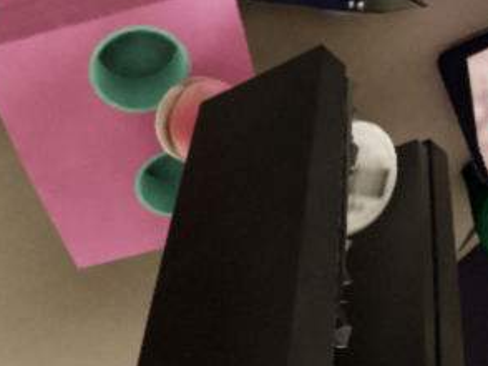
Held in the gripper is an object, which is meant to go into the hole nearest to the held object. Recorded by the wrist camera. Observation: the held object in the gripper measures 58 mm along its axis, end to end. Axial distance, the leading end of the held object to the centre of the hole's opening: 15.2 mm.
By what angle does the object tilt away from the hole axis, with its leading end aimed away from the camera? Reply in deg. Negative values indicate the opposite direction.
16

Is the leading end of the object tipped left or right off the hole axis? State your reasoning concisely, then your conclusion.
Leading end at (195,119)
50 mm back along its center line: (327,171)
If it were straight, that would be at (238,268)
The difference has a component of 107.4 px right
At about 5.64 px/mm, that's 107.4 / 5.64 = 19.0 mm
Its back end leans asin(19.0 / 50) = 22° that way, so its leading end points left
Final answer: Left

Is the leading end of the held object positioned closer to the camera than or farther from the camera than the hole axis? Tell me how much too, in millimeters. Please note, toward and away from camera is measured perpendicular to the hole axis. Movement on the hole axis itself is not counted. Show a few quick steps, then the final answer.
Leading end at (195,119), hole at (139,70)
Gap along the axis ≈ 15.2 mm
Pushed straight in, it lands at (186,86)
Its miss has a component of 24.4 px farther from the camera
Scale that way ≈ 3.41 px/mm
Offset = 24.4 / 3.41 = 7.2 mm
Final answer: 7.2 mm farther

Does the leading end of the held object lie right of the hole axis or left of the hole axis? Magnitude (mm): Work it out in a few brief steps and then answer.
Leading end at (195,119), hole at (139,70)
Gap along the axis ≈ 15.2 mm
Pushed straight in, it lands at (186,86)
Its miss has a component of 42.9 px right
Scale that way ≈ 3.91 px/mm
Offset = 42.9 / 3.91 = 11.0 mm
Final answer: 11.0 mm right
